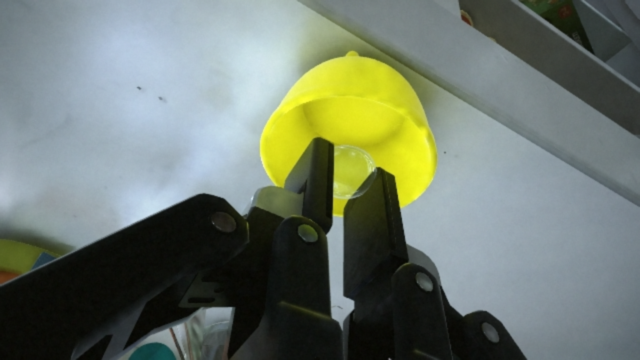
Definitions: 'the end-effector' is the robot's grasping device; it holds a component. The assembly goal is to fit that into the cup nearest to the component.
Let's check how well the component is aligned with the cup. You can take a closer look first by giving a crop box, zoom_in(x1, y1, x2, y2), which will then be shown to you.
zoom_in(230, 10, 540, 320)
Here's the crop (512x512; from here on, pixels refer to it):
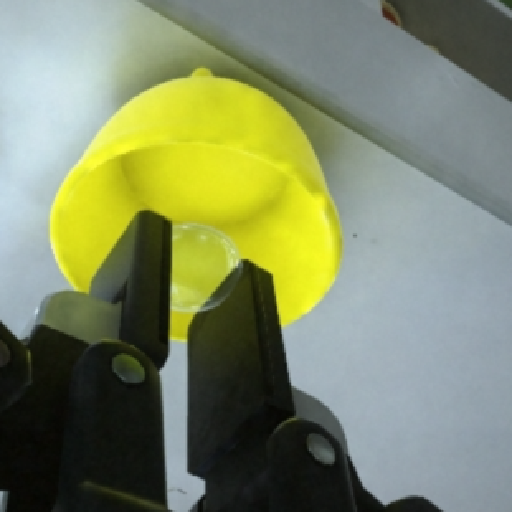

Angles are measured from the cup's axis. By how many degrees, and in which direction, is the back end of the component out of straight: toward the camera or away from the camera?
10°, toward the camera

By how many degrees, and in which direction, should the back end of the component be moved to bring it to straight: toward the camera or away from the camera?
10°, away from the camera

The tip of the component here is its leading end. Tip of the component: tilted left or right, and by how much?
Left by 5°

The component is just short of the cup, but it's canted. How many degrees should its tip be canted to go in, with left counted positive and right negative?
-5°

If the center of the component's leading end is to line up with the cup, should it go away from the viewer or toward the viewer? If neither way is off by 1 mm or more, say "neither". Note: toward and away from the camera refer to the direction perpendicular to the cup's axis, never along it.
Away

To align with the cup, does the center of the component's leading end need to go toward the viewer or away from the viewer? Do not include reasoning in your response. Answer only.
Away
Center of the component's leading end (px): [190, 259]
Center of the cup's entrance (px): [191, 255]
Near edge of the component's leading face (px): [195, 219]
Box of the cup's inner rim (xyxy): [58, 144, 331, 338]
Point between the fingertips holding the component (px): [179, 276]
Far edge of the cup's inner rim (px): [179, 337]
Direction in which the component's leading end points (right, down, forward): [0.04, -0.62, 0.79]
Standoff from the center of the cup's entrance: 4.8 mm
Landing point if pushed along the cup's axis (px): [192, 242]
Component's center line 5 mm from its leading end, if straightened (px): [187, 278]
